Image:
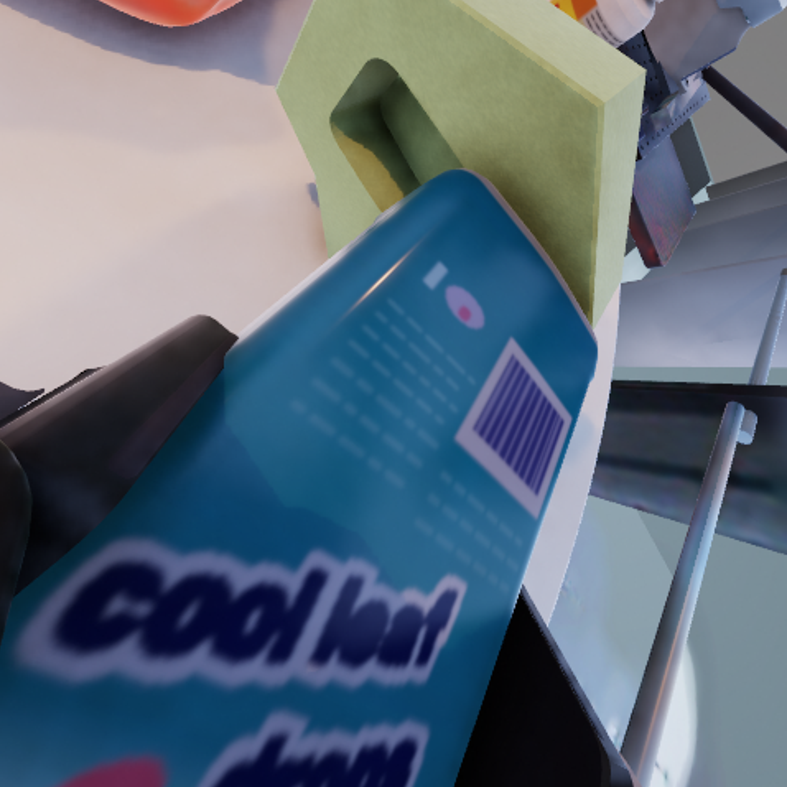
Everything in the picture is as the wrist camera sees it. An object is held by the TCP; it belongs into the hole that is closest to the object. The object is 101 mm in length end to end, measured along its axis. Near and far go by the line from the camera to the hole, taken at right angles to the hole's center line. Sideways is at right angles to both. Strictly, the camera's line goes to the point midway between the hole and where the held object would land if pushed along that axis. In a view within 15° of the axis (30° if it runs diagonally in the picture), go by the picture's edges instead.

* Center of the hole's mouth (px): (426, 207)
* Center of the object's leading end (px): (505, 274)
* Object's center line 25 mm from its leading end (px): (455, 349)
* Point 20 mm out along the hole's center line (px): (370, 246)
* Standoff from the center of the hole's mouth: 3.7 mm
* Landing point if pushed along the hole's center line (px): (512, 266)
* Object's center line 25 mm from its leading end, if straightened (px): (443, 342)
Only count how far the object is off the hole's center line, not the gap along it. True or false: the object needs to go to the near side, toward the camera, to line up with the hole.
False
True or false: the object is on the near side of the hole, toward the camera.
True
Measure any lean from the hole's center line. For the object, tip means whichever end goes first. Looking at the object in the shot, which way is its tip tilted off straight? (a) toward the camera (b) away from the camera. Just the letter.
b
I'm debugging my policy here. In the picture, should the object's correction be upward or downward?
Upward
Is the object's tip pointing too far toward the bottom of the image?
No
